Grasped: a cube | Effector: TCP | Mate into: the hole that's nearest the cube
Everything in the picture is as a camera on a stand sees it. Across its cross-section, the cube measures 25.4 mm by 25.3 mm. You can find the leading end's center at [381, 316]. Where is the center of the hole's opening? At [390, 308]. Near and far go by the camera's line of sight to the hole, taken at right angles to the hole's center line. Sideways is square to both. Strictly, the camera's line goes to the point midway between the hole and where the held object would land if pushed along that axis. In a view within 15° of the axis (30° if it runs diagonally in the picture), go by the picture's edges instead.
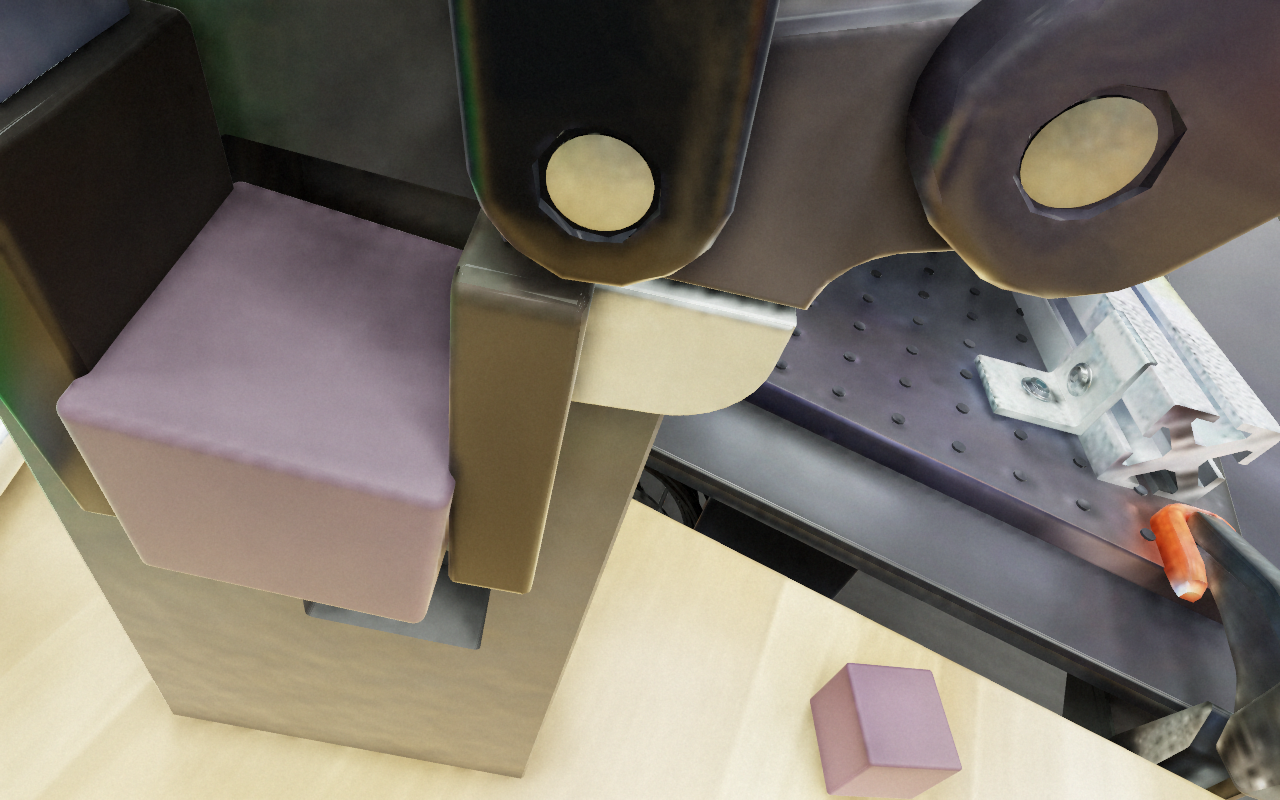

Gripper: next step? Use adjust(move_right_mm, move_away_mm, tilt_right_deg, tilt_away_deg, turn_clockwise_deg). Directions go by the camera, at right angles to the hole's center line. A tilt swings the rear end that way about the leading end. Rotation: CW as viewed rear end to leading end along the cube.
adjust(0.5, 0.2, -3, -6, -5)

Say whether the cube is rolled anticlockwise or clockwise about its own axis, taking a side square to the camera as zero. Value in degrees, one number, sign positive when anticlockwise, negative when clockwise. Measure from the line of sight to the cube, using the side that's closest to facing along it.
14

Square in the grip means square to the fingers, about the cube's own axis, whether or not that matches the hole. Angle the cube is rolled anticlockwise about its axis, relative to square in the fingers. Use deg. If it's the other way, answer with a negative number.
-6
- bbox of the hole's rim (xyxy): [213, 130, 557, 437]
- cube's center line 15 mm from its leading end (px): [323, 434]
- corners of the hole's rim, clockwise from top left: [213, 130], [557, 221], [518, 437], [260, 377]
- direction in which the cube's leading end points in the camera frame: [0.11, -0.77, 0.63]
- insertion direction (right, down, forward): [0.10, -0.69, 0.71]
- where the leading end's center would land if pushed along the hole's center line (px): [387, 305]
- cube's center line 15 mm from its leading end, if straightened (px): [319, 421]
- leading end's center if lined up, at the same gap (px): [384, 319]
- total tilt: 7°
